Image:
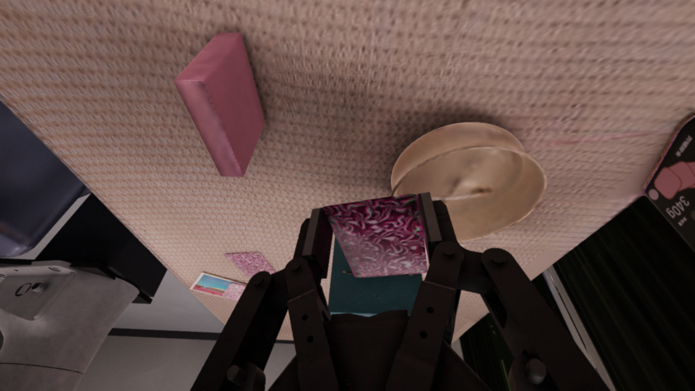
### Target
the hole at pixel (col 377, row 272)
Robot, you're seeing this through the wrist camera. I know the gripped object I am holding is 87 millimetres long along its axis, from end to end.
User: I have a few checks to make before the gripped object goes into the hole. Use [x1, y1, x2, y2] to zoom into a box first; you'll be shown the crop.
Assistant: [260, 130, 450, 320]
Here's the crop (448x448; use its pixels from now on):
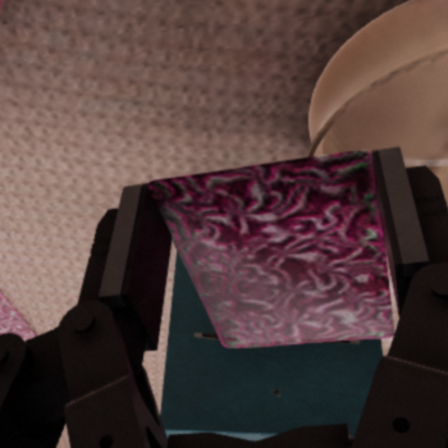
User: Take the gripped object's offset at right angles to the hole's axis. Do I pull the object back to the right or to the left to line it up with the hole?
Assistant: left
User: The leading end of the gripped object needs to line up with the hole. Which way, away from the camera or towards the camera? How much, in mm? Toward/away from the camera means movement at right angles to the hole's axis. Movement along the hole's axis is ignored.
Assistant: Away, 19.4 mm
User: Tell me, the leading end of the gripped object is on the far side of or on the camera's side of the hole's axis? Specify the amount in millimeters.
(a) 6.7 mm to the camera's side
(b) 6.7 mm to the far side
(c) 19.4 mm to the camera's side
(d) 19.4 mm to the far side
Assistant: c
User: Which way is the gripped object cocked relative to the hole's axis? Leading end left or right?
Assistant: Right
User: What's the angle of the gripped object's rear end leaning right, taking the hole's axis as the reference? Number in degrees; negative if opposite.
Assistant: -11
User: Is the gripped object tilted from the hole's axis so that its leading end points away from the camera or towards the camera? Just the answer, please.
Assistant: Towards
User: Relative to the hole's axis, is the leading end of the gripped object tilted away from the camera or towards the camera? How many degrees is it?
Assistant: Towards, 3°
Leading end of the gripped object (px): (307, 343)
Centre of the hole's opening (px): (275, 336)
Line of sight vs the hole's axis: 25°
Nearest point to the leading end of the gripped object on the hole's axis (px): (277, 288)
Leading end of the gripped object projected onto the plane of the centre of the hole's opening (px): (301, 387)
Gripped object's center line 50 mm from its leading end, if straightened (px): (316, 264)
